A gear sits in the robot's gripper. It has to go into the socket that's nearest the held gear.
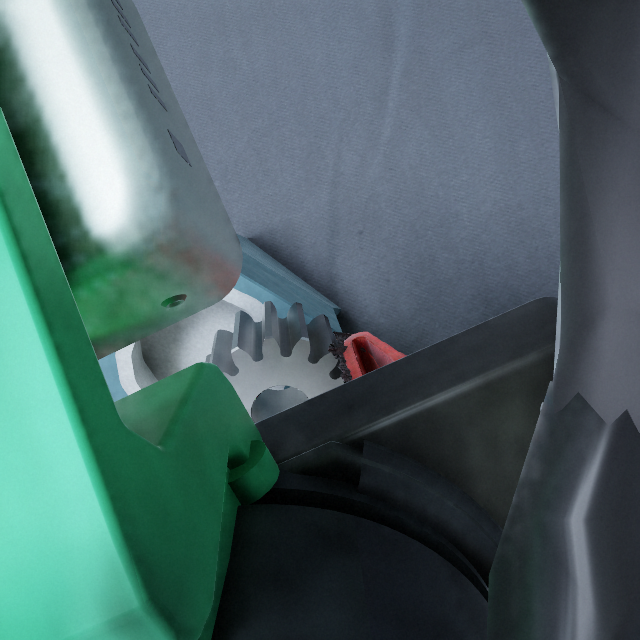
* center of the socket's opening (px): (204, 363)
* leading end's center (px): (278, 367)
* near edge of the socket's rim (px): (204, 297)
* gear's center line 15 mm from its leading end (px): (280, 392)
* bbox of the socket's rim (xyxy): [131, 297, 274, 422]
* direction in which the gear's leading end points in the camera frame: [-0.10, -0.38, 0.92]
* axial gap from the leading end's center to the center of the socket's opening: 19.2 mm
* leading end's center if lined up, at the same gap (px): (200, 393)
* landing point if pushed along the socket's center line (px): (275, 339)
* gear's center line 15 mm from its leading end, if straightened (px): (281, 393)
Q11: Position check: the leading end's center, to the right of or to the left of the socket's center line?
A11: right
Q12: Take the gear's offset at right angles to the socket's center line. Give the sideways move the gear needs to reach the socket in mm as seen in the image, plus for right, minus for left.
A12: -22.8 mm
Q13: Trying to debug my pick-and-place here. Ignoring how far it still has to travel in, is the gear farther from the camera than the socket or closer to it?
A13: Closer
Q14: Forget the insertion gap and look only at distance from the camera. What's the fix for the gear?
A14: Move it away from the camera.
